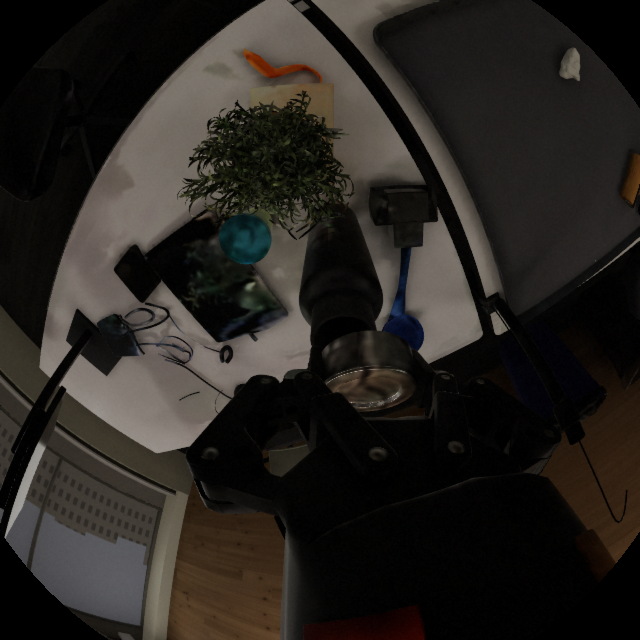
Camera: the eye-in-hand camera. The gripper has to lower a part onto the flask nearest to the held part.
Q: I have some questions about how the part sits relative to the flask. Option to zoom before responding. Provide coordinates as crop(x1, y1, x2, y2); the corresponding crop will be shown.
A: crop(270, 270, 450, 450)
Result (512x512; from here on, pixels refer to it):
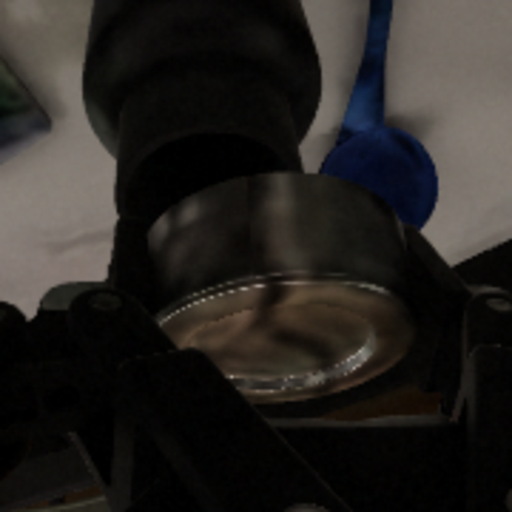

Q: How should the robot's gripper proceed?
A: Swing the part's tail end 2° right and 9° to the near side, pivoting on its leading end. Move the part 12.9 mm left and 8.2 mm to the far side. Then guide it straight on.
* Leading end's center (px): (273, 253)
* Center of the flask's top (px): (210, 200)
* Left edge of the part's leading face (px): (143, 264)
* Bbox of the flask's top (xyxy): [113, 123, 307, 264]
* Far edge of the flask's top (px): (220, 264)
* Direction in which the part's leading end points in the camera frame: [0.02, -0.74, 0.67]
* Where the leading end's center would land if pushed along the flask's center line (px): (260, 169)
